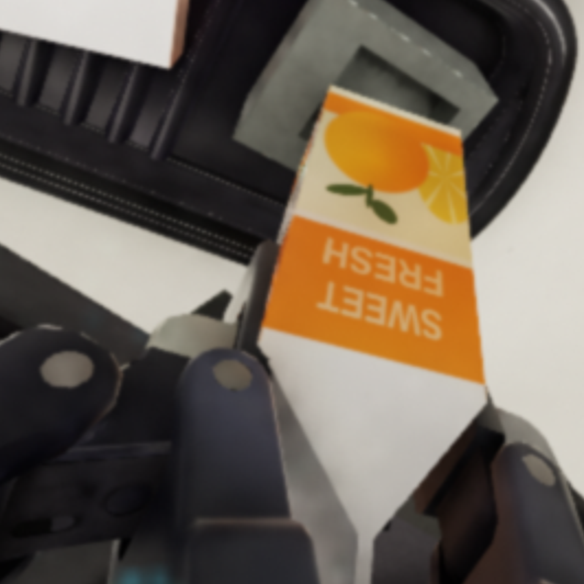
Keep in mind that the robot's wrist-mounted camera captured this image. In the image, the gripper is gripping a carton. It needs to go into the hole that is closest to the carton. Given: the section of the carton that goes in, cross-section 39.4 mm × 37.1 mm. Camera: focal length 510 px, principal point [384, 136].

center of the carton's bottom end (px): [374, 154]
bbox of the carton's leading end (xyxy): [296, 84, 461, 212]
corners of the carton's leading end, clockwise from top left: [330, 84], [461, 130], [411, 212], [296, 176]
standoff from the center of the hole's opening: 20.2 mm
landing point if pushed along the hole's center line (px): [370, 123]
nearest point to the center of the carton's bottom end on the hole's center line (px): [383, 153]
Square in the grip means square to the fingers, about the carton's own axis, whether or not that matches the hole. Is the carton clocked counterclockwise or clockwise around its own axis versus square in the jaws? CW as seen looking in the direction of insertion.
counterclockwise
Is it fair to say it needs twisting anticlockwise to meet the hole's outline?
No
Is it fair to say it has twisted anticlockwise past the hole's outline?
Yes
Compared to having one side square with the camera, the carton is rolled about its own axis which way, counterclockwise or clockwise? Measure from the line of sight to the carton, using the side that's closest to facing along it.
clockwise
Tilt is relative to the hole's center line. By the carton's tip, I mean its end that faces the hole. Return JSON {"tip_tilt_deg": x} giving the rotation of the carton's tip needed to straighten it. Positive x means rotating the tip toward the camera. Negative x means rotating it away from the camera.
{"tip_tilt_deg": -8}
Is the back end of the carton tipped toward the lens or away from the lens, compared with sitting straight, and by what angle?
Away from the lens, 8°
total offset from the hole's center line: 2.8 mm
